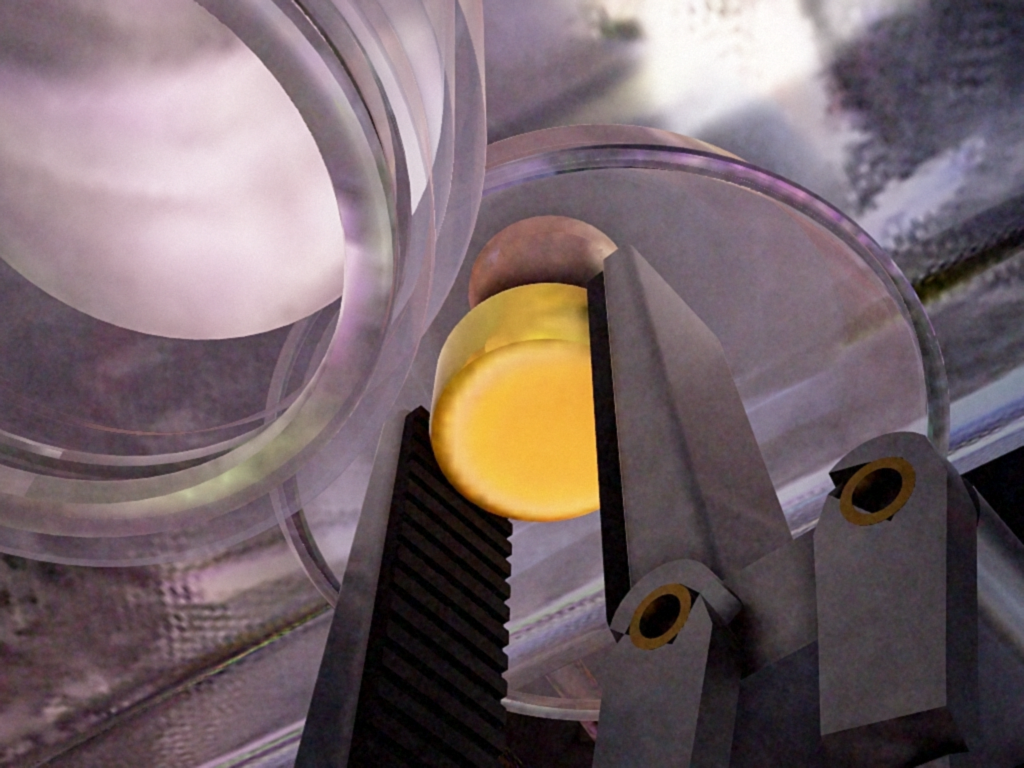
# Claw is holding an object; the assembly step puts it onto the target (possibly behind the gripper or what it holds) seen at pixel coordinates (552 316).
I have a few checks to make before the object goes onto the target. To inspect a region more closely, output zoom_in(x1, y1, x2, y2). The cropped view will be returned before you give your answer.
zoom_in(440, 170, 800, 530)
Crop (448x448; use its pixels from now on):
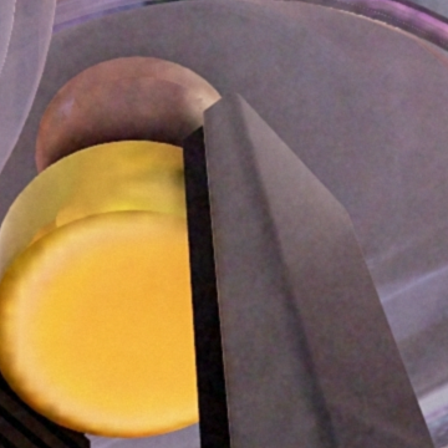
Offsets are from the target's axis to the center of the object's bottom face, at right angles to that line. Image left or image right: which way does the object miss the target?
Image left
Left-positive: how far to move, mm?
-1.9 mm
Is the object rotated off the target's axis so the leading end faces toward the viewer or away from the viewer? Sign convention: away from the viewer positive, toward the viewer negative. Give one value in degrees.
-6
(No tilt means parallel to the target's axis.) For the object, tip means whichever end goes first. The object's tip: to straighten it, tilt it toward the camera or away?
Away, by 6°.
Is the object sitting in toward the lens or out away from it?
out
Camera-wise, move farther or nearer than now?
Nearer
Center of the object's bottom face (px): (129, 257)
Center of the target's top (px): (139, 182)
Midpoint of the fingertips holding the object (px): (133, 276)
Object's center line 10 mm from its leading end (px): (132, 309)
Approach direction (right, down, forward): [-0.01, -0.49, 0.87]
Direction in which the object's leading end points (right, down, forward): [-0.02, -0.58, 0.82]
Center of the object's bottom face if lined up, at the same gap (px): (141, 204)
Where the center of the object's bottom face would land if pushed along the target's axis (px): (127, 234)
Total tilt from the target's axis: 6°
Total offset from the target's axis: 7.0 mm
